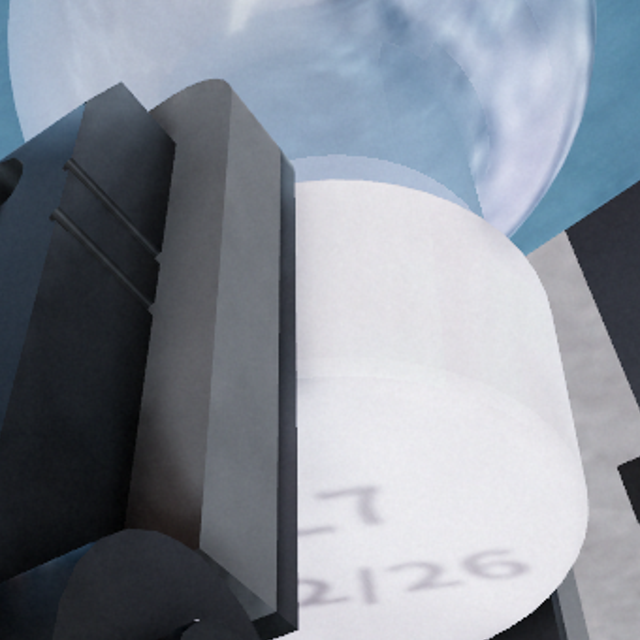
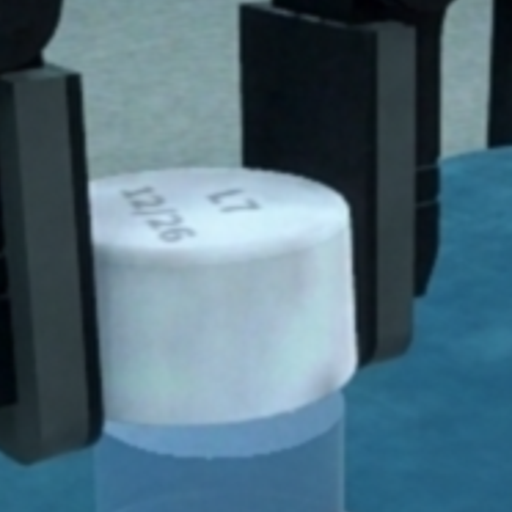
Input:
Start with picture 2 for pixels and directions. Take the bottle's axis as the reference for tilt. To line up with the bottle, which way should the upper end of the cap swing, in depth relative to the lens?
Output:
Toward the lens
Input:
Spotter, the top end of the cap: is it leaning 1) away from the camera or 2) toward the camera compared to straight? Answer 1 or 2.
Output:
1
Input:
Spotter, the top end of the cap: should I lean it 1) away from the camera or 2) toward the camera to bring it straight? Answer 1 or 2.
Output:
2
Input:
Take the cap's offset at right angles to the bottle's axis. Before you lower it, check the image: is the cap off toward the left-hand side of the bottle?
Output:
Yes
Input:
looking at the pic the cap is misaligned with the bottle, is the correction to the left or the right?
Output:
to the right
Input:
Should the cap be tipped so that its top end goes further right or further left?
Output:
right
